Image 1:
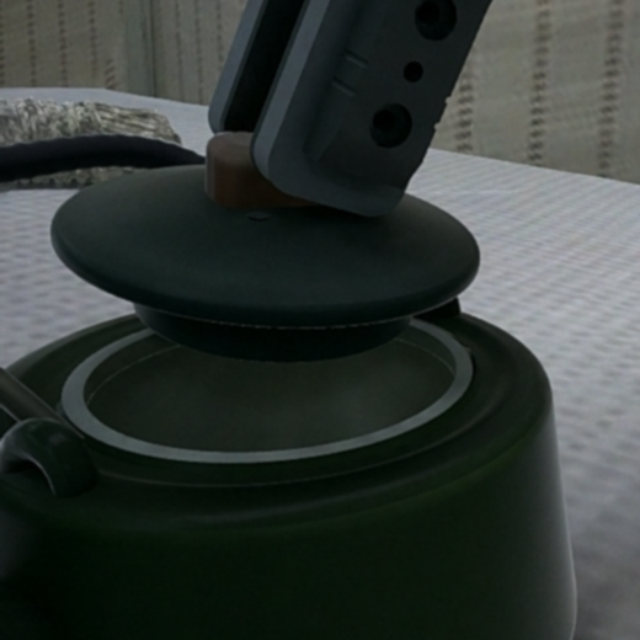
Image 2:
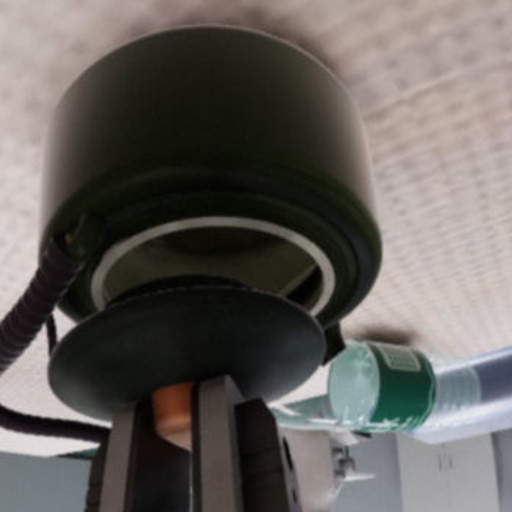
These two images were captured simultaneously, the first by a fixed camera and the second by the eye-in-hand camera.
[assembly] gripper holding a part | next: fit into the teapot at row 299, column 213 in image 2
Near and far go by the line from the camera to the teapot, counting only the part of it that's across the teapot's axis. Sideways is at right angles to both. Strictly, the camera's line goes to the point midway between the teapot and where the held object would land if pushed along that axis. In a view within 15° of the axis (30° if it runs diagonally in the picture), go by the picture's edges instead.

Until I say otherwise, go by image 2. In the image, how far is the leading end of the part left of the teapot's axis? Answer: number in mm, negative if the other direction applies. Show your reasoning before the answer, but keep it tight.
Leading end at [182, 330], teapot at [213, 299]
Gap along the axis ≈ 8.4 mm
Pushed straight in, it lands at [182, 299]
Its miss has a component of 31.5 px left
Scale that way ≈ 4.12 px/mm
Offset = 31.5 / 4.12 = 7.6 mm
Answer: 7.6
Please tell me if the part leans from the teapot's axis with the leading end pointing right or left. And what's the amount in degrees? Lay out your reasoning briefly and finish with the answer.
Leading end at [182, 330]
10 mm back along its center line: [187, 368]
If it were straight, that would be at [183, 370]
The difference has a component of 4.6 px right
At about 4.46 px/mm, that's 4.6 / 4.46 = 1.0 mm
Its back end leans asin(1.0 / 10) = 6° that way, so its leading end points left
Answer: Left, 6 degrees
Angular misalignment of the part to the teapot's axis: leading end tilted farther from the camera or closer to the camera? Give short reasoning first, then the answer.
Leading end at [182, 330]
10 mm back along its center line: [187, 368]
If it were straight, that would be at [183, 370]
The difference has a component of 1.4 px closer to the camera
At about 1.55 px/mm, that's 1.4 / 1.55 = 0.9 mm
Its back end leans asin(0.9 / 10) = 5° that way, so its leading end points farther from the camera
Answer: Farther
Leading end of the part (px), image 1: [281, 301]
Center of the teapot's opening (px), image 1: [283, 366]
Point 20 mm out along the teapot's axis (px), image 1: [277, 245]
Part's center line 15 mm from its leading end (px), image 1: [285, 214]
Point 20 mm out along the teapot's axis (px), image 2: [217, 376]
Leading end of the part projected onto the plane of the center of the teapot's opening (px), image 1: [283, 348]
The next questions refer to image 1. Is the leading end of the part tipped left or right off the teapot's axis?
Left
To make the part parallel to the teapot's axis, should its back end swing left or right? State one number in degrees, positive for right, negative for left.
-5
